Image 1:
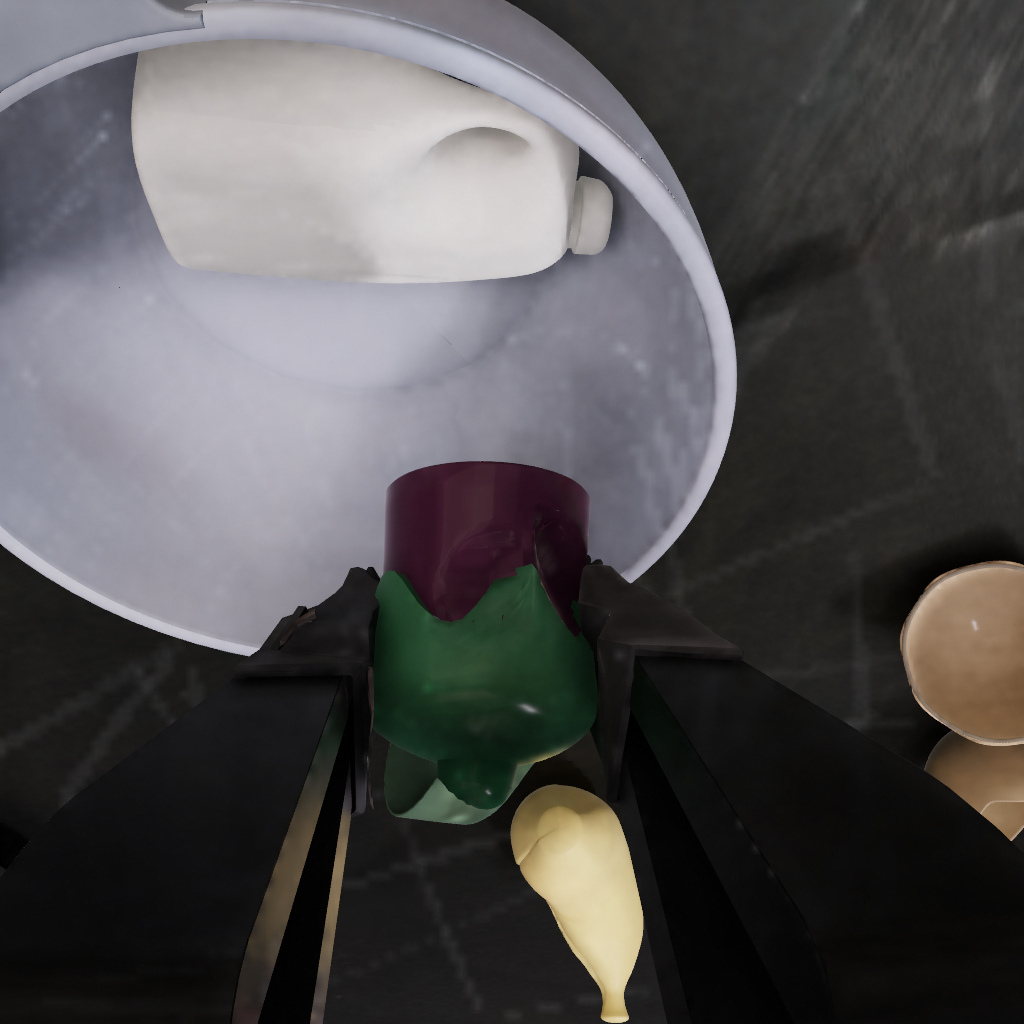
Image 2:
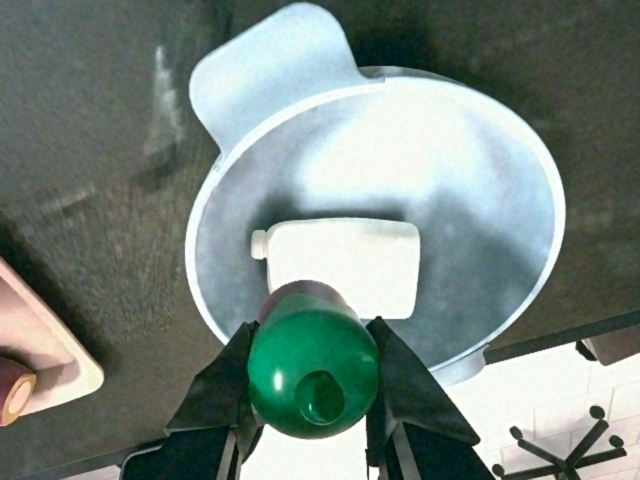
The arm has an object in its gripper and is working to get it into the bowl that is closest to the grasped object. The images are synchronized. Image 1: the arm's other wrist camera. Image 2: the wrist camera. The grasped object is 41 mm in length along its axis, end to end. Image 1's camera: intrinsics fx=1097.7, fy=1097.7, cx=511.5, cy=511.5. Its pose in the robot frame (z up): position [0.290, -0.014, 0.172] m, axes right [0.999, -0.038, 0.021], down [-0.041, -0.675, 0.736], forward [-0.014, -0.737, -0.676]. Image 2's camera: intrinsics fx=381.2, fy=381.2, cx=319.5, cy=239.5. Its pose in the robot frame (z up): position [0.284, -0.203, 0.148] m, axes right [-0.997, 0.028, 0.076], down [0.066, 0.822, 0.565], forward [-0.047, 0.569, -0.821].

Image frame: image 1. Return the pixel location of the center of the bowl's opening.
(319, 430)

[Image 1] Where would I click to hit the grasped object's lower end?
(488, 494)

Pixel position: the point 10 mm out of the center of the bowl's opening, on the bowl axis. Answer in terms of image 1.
(312, 479)

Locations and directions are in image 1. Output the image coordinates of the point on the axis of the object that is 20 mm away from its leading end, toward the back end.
(483, 641)

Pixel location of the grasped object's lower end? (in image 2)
(304, 323)

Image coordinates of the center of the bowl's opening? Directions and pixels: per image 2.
(377, 274)

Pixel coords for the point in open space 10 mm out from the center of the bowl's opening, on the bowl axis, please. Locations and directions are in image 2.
(384, 295)

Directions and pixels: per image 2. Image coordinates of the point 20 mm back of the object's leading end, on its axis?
(311, 357)

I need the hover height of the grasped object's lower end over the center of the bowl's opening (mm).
16.8 mm

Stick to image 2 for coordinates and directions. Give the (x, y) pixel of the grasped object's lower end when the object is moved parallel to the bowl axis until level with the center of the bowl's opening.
(302, 285)

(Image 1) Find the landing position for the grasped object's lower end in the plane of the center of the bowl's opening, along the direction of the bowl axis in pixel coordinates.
(487, 409)

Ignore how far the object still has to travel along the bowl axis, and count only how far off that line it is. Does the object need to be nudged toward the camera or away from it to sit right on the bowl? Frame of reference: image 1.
Away from it

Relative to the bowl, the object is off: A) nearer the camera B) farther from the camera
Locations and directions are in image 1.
A

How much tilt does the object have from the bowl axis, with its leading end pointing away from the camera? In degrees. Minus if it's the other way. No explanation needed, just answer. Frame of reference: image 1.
-23

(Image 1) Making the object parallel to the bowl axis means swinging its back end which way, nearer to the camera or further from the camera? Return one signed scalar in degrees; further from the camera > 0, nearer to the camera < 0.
-23

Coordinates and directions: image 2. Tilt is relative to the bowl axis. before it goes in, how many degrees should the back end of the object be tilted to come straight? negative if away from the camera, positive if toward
-23°

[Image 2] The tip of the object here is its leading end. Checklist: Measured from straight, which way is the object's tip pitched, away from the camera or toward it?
The tip is pitched 23° away from the camera.

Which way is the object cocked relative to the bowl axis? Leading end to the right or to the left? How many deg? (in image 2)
Left, 6 degrees

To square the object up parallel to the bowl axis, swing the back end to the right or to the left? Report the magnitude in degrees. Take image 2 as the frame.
Left, 6 degrees
